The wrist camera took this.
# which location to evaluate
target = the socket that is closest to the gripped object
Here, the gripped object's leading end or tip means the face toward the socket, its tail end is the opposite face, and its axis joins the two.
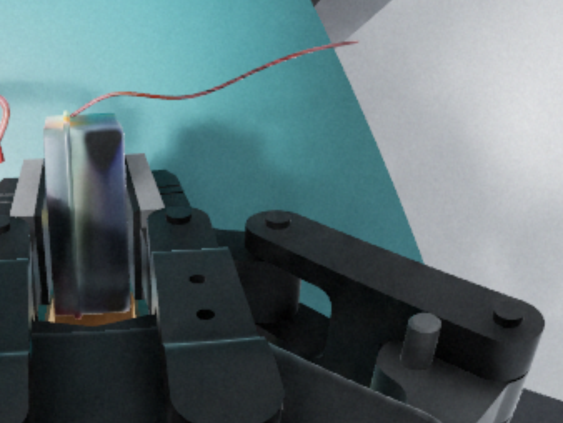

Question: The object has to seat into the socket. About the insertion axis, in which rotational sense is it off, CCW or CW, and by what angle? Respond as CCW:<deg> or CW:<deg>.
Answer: CCW:3.3

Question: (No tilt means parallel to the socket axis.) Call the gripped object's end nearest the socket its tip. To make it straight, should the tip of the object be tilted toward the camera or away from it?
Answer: The tip should be tilted 2.4° away from the camera.

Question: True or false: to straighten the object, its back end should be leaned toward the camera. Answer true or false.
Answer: true

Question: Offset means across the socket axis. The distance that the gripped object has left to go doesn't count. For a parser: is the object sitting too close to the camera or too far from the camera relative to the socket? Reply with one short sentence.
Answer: It is too far from the camera.
